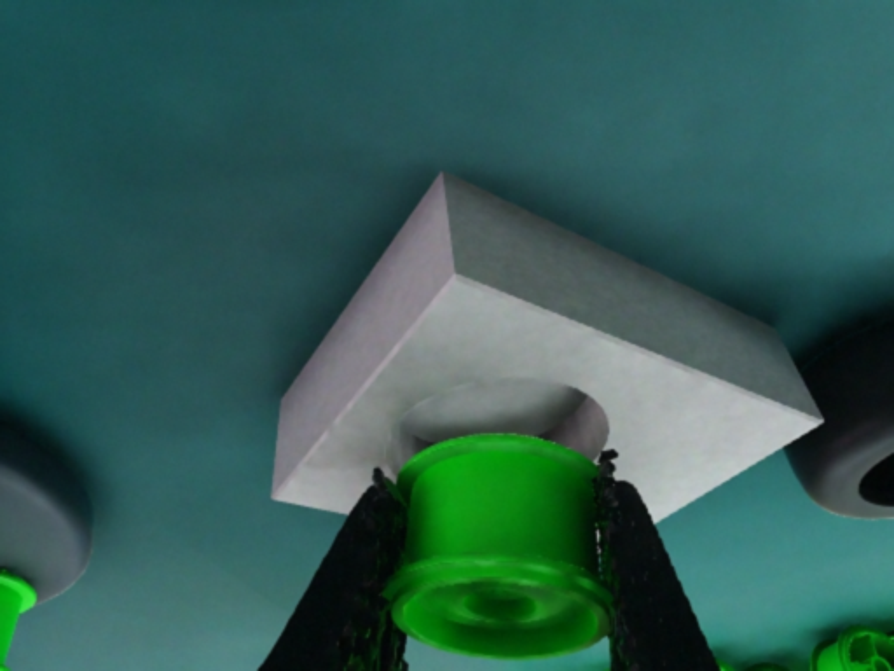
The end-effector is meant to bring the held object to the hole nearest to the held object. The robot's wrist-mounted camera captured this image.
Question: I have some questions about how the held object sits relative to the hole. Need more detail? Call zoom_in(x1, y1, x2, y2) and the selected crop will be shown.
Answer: zoom_in(320, 240, 690, 610)
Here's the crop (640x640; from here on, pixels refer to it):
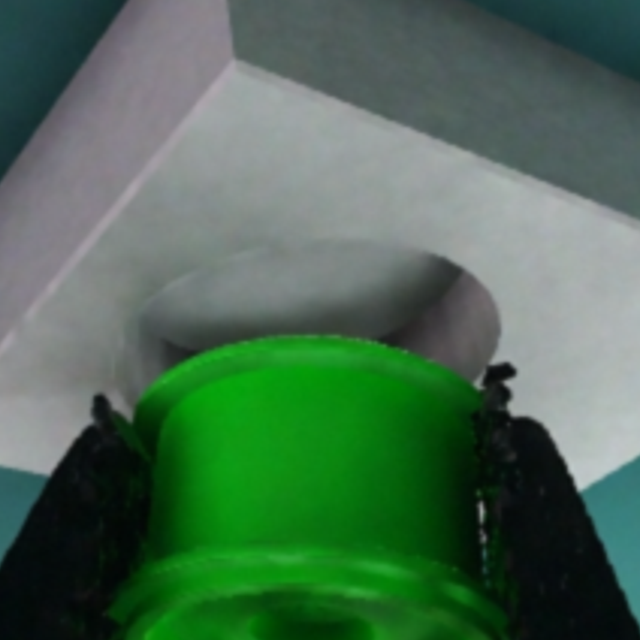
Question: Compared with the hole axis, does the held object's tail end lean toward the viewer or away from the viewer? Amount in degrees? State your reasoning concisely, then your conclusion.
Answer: If it were straight, the held object would be seen about 62° from end-on
It's seen about 60° from end-on
Its tail end leans 62 - 60 = 2° toward the viewer, so its leading end points away from the viewer
Answer: 2° toward
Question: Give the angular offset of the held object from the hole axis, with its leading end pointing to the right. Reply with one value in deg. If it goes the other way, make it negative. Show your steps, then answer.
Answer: Leading end at (315, 428)
10 mm back along its center line: (313, 527)
If it were straight, that would be at (330, 529)
The difference has a component of 16.7 px to the left
At about 11.31 px/mm, that's 16.7 / 11.31 = 1.5 mm
Its tail end leans asin(1.5 / 10) = 9° that way, so its leading end points to the right
Answer: +9
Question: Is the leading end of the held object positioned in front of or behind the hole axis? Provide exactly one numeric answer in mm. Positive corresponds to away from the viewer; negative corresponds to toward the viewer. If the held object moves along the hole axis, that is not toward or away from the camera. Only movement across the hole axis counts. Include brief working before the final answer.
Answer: Leading end at (315, 428), hole at (306, 358)
Gap along the axis ≈ 7.8 mm
Pushed straight in, it lands at (305, 357)
Its miss has a component of 1.3 px toward the viewer
Scale that way ≈ 5.4 px/mm
Offset = 1.3 / 5.4 = 0.2 mm
Answer: -0.2
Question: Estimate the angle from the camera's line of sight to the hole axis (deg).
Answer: 58
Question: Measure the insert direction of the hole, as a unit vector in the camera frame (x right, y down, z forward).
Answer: [-0.08, -0.75, 0.66]
